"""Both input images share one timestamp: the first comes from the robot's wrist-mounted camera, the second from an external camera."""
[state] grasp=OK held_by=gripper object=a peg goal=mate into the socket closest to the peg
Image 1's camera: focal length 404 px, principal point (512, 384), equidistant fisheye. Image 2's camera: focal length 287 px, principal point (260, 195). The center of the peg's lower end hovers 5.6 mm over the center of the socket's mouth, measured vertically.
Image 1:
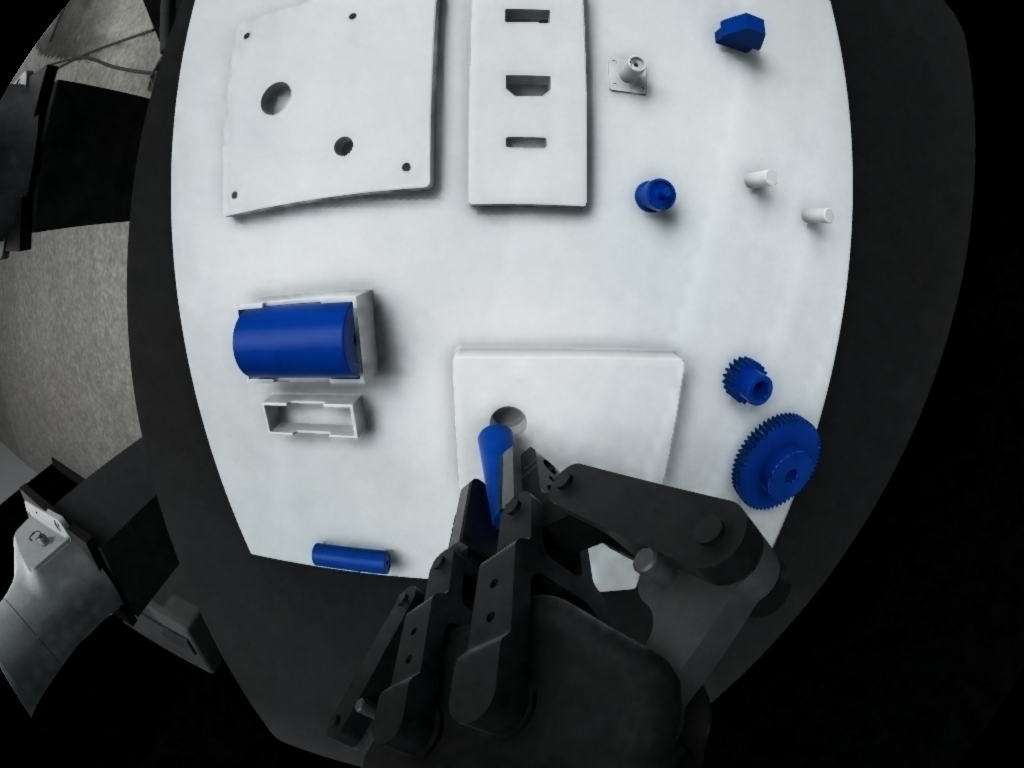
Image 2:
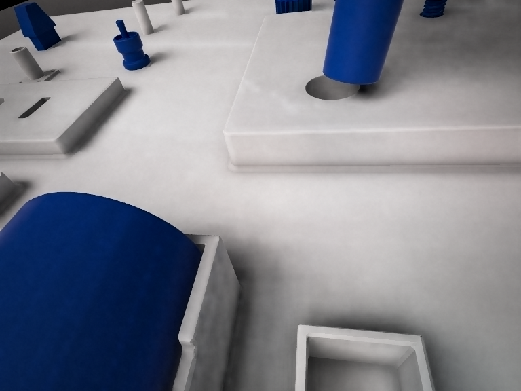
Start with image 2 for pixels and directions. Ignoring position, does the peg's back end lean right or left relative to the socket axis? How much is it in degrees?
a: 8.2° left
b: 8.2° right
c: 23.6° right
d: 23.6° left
b
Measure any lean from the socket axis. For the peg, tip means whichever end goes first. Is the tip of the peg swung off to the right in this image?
No.
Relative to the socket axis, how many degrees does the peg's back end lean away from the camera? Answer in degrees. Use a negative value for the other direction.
+10.8
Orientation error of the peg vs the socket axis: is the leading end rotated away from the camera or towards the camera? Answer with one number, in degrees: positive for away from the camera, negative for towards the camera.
-10.8
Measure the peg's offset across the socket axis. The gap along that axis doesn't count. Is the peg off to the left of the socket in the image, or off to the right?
It's off to the right.
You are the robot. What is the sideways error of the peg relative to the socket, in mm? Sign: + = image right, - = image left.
+5.1 mm
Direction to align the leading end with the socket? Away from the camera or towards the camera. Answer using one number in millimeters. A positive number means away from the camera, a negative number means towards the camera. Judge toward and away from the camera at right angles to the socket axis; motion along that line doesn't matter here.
+5.2
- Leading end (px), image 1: (495, 438)
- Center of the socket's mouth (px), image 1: (508, 423)
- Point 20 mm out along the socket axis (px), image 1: (508, 444)
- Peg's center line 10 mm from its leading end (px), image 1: (499, 452)
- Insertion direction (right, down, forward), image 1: [0.00, -0.35, 0.94]
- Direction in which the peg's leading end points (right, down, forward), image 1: [-0.17, -0.49, 0.86]
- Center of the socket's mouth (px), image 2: (332, 85)
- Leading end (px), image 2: (350, 76)
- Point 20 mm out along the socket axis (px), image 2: (336, 15)
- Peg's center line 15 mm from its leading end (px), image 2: (365, 15)
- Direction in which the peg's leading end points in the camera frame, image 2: [-0.06, 0.78, 0.62]
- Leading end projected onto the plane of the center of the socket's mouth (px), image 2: (348, 94)
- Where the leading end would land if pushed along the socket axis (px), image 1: (496, 432)
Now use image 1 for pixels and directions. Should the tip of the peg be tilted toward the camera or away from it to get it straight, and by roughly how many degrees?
Away from the camera, 8.9°
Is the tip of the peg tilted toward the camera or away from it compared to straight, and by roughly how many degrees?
Toward the camera, 8.9°
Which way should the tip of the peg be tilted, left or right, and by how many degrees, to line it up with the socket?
Right, 10.3 degrees
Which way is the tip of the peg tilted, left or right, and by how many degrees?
Left, 10.3 degrees
